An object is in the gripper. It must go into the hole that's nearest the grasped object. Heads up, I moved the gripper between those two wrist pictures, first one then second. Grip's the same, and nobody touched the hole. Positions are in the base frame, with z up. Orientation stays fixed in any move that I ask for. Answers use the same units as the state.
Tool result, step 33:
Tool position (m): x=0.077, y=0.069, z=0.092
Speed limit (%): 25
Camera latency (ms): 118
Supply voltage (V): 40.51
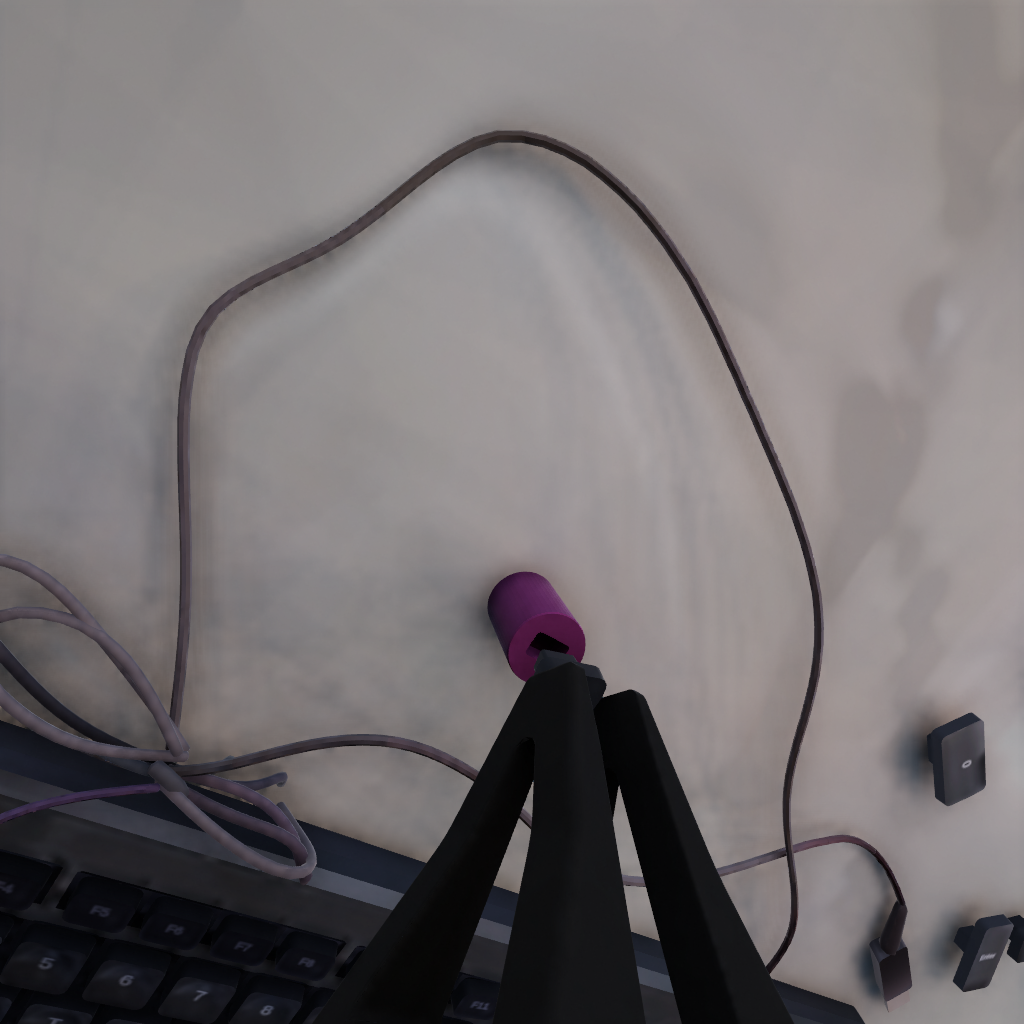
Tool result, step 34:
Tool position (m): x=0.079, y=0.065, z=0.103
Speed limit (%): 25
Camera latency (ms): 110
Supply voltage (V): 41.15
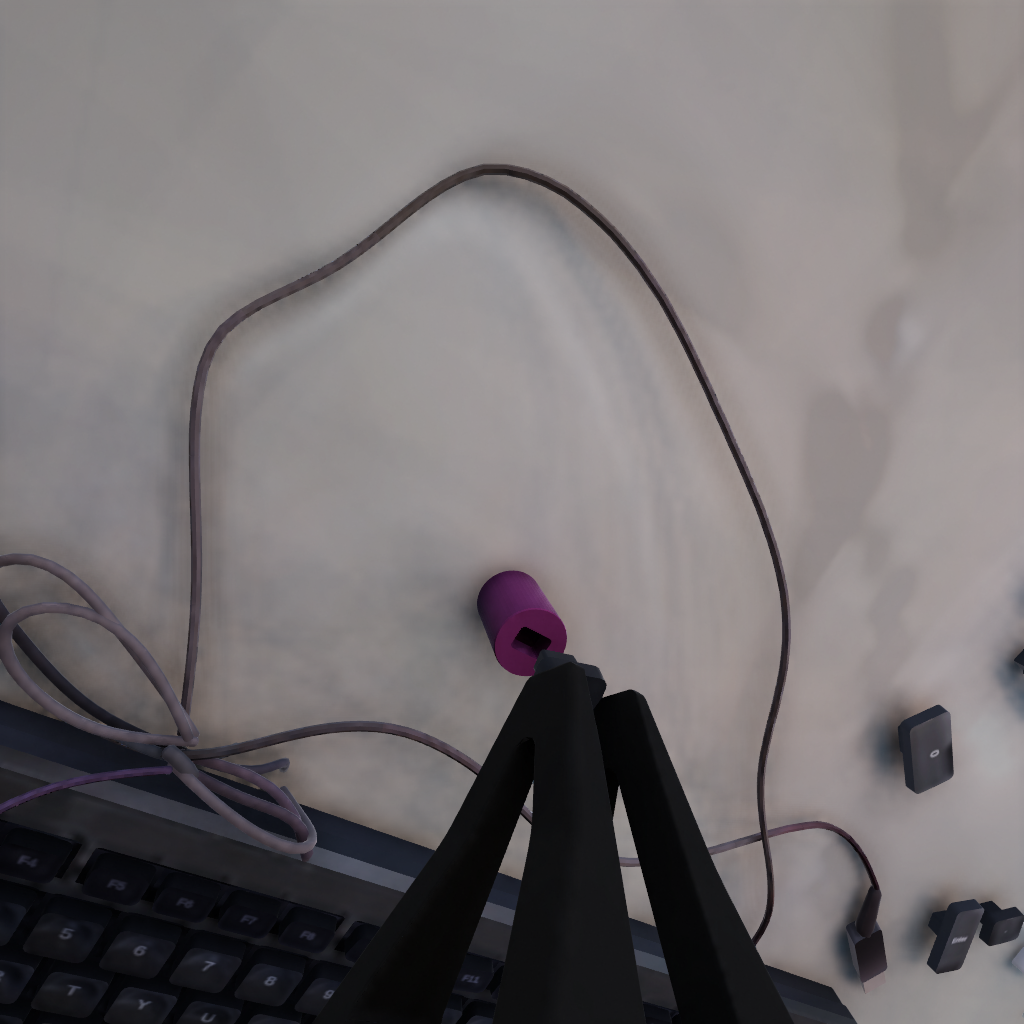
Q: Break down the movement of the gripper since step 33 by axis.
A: x=0.002, y=-0.004, z=0.011
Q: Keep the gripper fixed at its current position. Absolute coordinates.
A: x=0.079, y=0.065, z=0.103
